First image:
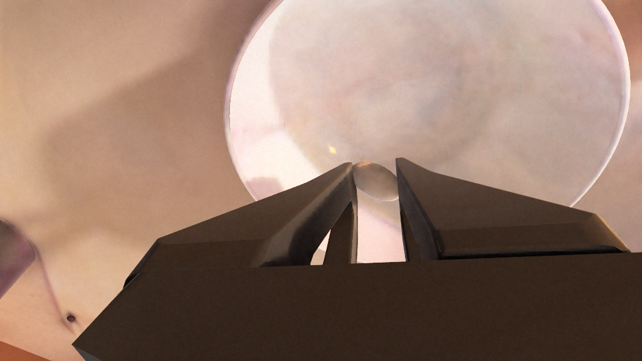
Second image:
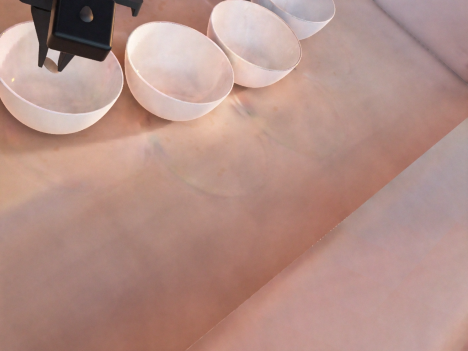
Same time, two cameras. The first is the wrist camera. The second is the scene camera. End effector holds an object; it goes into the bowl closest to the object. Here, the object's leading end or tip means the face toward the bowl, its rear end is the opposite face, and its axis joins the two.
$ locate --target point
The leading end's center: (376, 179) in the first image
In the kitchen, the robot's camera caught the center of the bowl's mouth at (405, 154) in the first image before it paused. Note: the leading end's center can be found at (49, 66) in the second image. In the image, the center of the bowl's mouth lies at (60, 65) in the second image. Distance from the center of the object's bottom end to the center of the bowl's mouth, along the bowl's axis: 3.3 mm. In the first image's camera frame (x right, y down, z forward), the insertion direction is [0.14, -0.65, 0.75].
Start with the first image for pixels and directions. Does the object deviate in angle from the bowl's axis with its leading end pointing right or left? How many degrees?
7° left
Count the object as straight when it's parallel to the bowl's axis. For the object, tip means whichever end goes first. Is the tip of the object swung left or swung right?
It's swung left.
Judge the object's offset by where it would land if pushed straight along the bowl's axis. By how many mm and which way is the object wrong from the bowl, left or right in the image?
9 mm left
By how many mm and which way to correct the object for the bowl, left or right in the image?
9 mm right
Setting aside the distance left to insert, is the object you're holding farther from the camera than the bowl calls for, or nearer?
Farther
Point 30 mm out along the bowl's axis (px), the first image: (408, 223)
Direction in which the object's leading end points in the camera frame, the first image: [0.03, -0.63, 0.78]
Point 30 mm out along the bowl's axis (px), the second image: (67, 41)
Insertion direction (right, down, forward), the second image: [-0.40, 0.58, 0.71]
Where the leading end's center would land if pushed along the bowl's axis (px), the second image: (49, 68)
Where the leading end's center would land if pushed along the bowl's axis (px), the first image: (376, 173)
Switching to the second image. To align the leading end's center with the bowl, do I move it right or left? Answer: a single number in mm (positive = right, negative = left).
9
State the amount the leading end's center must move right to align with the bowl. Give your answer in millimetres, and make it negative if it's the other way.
9
